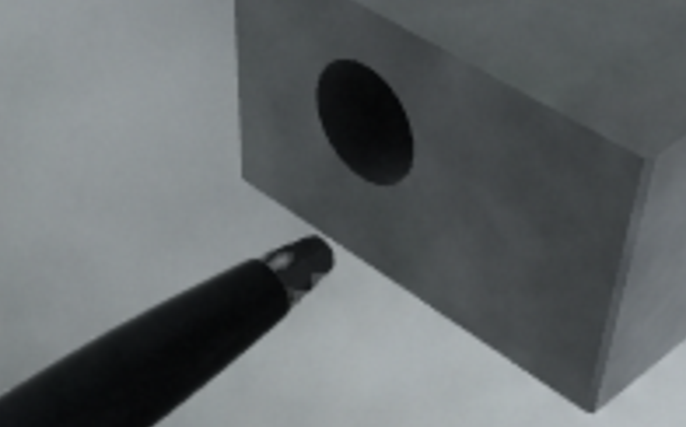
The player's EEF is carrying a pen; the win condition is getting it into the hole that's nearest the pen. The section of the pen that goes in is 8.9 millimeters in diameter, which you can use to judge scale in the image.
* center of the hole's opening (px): (363, 123)
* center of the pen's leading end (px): (323, 250)
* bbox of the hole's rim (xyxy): [316, 59, 413, 185]
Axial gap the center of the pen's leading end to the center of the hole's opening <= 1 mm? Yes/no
no
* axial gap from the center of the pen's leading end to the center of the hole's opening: 10.9 mm
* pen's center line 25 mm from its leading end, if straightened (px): (96, 397)
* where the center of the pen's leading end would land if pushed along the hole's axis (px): (410, 194)
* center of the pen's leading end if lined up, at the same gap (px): (275, 177)
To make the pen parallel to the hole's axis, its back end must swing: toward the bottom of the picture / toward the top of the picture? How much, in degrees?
0°
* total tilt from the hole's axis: 1°
